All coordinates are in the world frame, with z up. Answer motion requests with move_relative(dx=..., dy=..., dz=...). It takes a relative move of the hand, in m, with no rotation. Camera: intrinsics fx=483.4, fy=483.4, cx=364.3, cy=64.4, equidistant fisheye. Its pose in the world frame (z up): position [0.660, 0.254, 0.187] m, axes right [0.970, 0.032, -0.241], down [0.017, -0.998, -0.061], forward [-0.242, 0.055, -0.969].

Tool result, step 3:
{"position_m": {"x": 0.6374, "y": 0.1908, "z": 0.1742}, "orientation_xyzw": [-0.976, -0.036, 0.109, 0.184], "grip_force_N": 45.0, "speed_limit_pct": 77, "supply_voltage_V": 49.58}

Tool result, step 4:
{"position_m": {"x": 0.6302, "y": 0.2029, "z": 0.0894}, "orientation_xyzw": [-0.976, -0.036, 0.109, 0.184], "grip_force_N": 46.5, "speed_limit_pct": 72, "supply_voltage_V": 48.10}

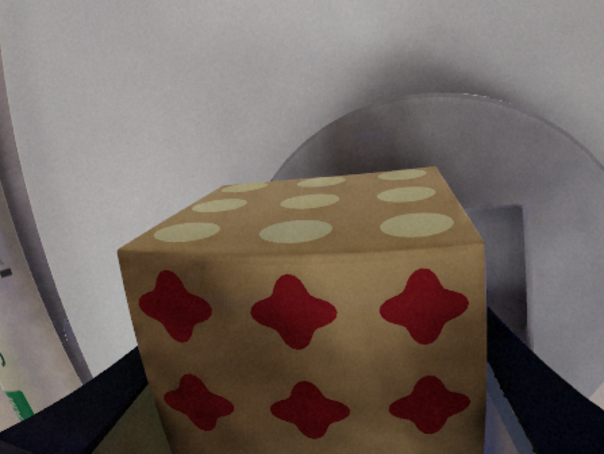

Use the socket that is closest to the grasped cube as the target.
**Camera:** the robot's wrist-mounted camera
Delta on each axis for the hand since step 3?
{"x": -0.0072, "y": 0.0121, "z": -0.0848}
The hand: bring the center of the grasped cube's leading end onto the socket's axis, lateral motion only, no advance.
move_relative(dx=0.0244, dy=-0.0153, dz=0.0000)
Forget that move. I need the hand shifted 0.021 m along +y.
move_relative(dx=0.0000, dy=0.0210, dz=0.0000)
